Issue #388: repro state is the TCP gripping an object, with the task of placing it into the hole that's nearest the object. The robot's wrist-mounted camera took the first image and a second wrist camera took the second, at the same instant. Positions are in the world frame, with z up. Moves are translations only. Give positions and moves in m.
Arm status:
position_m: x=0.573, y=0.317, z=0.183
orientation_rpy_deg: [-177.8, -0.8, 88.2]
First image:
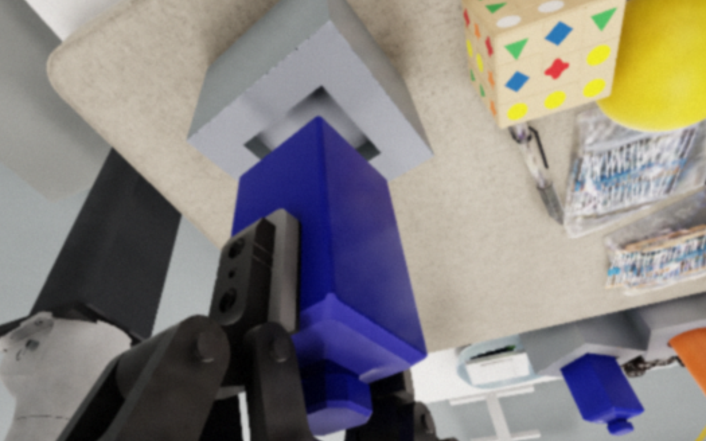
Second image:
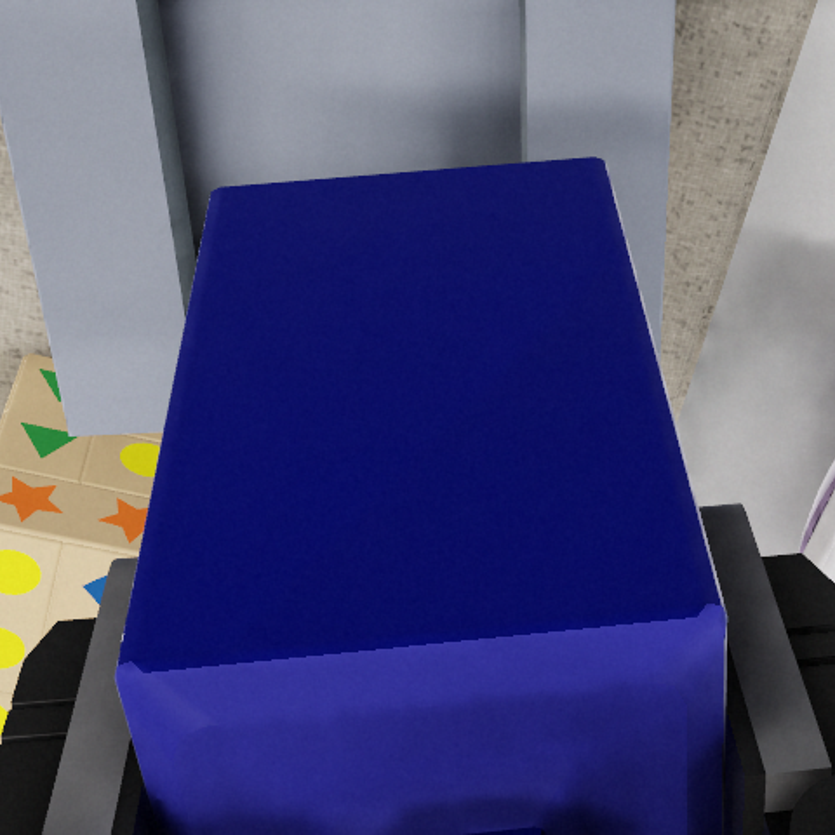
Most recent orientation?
[-177.8, -0.8, 88.2]

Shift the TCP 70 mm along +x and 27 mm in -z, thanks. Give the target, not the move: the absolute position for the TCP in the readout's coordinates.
x=0.643, y=0.317, z=0.156
